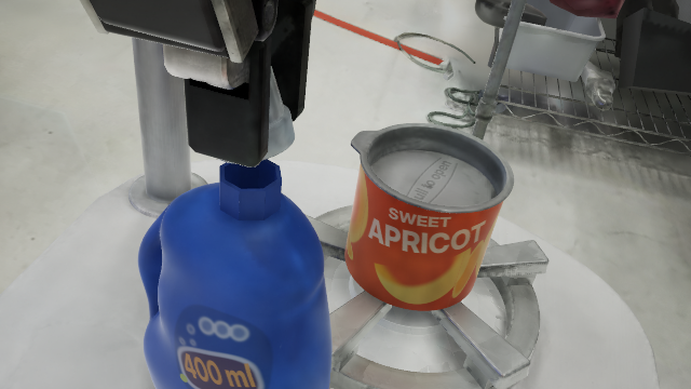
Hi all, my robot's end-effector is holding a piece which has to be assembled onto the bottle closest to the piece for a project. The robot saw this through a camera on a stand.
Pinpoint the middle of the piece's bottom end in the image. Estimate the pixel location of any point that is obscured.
(254, 145)
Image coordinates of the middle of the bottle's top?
(250, 172)
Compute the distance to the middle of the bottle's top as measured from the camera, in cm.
19.5 cm
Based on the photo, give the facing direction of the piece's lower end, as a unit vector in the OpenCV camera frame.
[0.15, 0.85, 0.50]
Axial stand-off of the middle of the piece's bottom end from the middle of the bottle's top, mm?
8.3 mm
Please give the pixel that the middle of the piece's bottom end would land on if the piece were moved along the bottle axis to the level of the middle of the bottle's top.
(253, 167)
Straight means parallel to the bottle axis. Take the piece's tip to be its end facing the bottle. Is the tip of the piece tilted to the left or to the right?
The tip is tilted to the right.
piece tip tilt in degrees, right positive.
15.1
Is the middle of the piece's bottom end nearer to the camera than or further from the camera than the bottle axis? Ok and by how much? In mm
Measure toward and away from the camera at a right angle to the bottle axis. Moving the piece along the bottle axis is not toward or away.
further, 2.8 mm
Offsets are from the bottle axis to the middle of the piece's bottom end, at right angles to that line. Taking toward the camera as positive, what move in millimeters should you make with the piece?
2.8 mm
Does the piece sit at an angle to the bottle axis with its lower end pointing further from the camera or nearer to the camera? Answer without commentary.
nearer
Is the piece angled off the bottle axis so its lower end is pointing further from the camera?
no
